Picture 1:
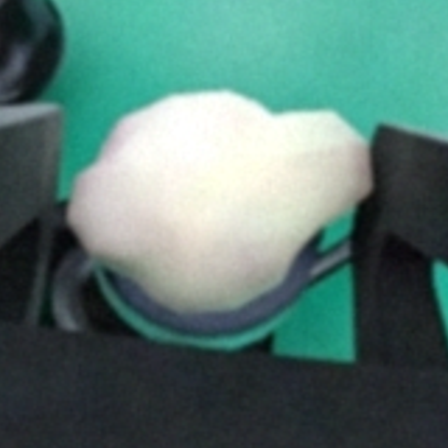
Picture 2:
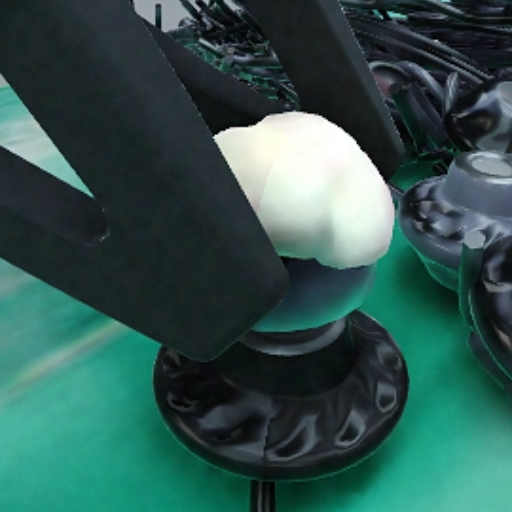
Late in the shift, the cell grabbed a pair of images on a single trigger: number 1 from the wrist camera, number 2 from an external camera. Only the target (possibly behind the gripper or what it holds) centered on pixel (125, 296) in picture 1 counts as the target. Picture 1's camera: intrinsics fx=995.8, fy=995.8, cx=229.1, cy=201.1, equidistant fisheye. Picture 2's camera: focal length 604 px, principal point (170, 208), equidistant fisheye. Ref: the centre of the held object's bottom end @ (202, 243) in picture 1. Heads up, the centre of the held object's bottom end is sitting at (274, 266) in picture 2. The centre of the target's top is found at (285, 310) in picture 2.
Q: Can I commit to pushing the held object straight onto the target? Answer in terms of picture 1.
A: Not yet. Move the held object 8.1 mm left and 2.7 mm closer to the camera. Then slide it straight on.

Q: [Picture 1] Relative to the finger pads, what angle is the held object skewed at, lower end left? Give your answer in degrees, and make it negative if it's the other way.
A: -1
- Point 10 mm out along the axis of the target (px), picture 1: (126, 265)
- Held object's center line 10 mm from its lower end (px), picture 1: (211, 206)
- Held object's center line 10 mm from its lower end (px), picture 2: (274, 192)
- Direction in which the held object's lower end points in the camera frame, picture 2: [0.08, 0.88, 0.46]
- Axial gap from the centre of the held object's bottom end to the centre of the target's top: 13.4 mm
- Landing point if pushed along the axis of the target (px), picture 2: (270, 348)
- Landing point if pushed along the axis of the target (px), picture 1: (193, 285)
